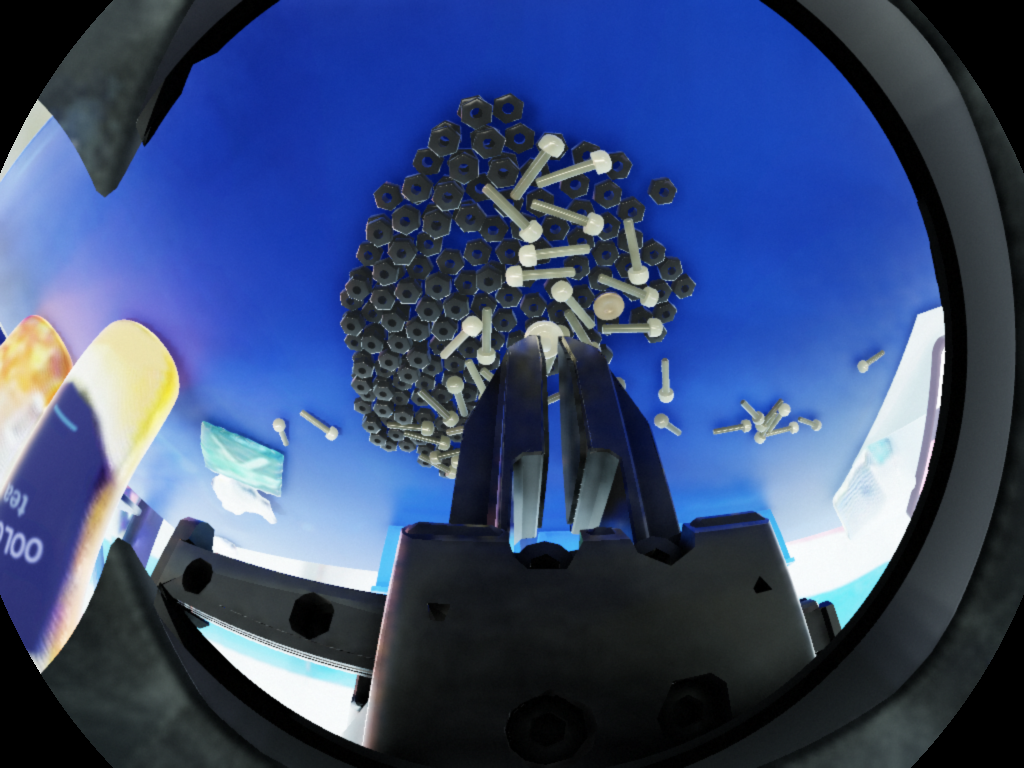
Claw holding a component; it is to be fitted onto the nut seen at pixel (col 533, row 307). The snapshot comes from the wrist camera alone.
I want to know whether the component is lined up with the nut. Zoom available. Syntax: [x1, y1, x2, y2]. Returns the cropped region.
[480, 270, 580, 370]
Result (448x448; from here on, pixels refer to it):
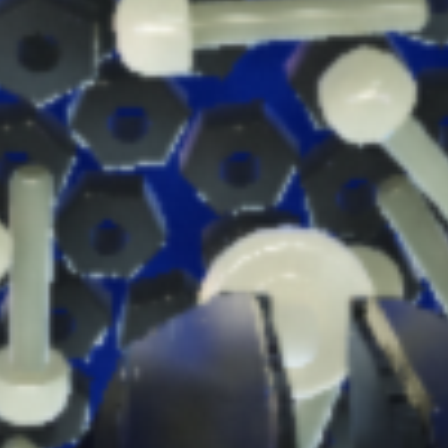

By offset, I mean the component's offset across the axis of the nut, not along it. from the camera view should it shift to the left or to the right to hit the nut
to the left

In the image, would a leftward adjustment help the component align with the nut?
Yes

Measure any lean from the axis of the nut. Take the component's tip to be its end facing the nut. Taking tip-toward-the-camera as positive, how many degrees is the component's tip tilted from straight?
-13 degrees

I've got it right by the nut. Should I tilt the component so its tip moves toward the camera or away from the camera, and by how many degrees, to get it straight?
Tip toward the camera, 13°

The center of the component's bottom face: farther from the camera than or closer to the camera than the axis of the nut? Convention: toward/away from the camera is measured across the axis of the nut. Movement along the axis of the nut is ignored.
farther

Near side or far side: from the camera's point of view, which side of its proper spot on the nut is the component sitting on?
Far side

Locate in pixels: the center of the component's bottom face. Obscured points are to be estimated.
x=286, y=309

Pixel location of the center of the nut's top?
x=241, y=169

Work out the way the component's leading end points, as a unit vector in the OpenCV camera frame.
[0.01, -0.50, 0.87]

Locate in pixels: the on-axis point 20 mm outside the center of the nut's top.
x=259, y=339

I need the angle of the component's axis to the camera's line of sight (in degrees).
23°

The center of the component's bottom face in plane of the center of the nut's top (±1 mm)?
no

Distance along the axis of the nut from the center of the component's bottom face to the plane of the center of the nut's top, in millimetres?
12.7 mm

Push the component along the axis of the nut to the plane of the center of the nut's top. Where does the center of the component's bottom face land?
x=272, y=205

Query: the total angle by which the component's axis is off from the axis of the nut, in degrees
13°
